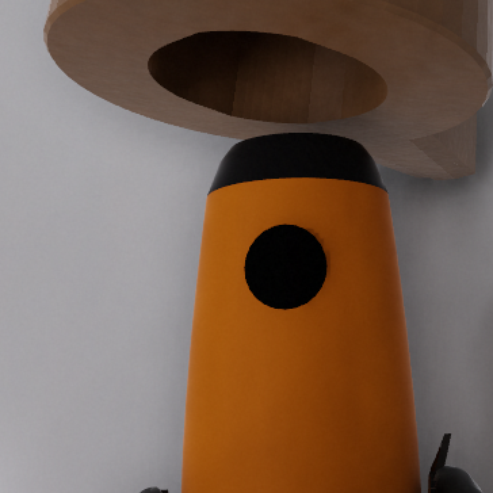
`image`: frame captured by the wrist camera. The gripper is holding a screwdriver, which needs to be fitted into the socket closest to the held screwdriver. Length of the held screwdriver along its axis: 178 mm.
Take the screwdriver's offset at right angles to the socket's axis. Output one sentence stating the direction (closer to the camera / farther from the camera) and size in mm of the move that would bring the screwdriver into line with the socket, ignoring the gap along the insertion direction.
Move it 11 mm closer to the camera.
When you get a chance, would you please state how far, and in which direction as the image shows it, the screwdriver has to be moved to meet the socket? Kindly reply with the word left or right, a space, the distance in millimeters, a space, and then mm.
left 4 mm
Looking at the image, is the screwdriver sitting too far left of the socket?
No
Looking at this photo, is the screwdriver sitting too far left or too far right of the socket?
It's sitting too far right.
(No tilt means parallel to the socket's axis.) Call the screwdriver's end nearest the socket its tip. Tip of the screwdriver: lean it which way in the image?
Right
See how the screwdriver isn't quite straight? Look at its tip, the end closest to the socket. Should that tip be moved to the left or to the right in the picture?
Right
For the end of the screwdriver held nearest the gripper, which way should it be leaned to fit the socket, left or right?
left
